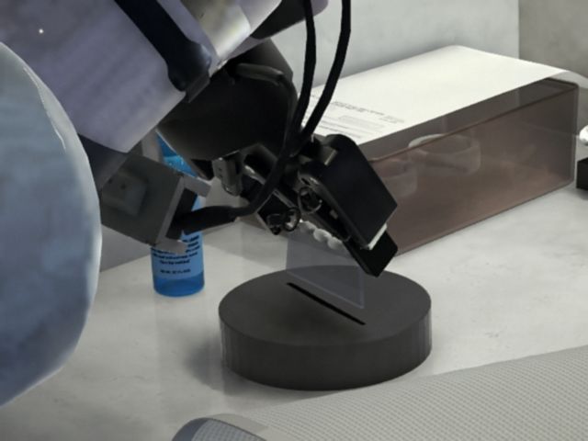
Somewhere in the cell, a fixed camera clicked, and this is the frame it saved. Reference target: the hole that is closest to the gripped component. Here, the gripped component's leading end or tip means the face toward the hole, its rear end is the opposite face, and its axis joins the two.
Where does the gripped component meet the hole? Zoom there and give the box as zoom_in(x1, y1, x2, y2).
zoom_in(250, 200, 390, 340)
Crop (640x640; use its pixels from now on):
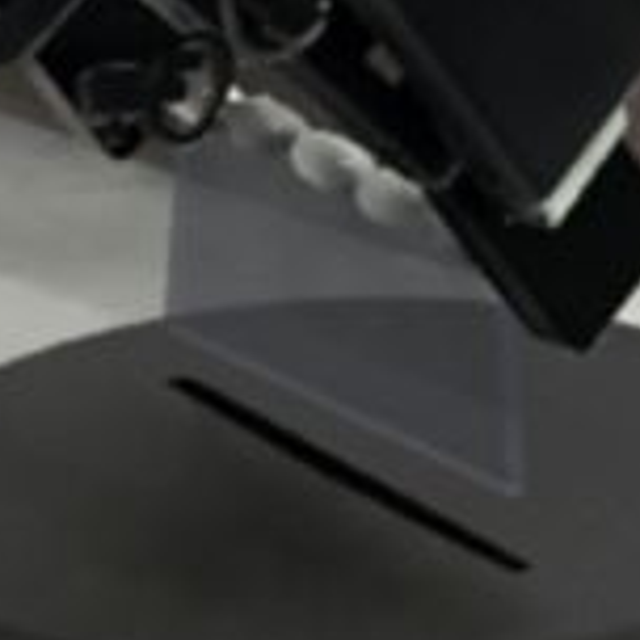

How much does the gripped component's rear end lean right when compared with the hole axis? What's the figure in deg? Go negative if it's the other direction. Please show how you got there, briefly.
Leading end at [338, 410]
30 mm back along its center line: [331, 174]
If it were straight, that would be at [328, 177]
The difference has a component of 3.2 px right
At about 8.39 px/mm, that's 3.2 / 8.39 = 0.4 mm
Its rear end leans asin(0.4 / 30) = 1° that way, so its leading end points left
Answer: +1

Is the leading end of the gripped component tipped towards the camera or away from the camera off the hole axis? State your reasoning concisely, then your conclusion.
If it were straight, the gripped component would be seen about 68° from end-on
It's seen about 70° from end-on
Its rear end leans 70 - 68 = 2° away from the camera, so its leading end points towards the camera
Answer: Towards
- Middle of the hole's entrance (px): [341, 472]
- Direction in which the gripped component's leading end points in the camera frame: [0.03, 0.95, 0.31]
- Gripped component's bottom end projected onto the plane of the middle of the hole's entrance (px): [341, 471]
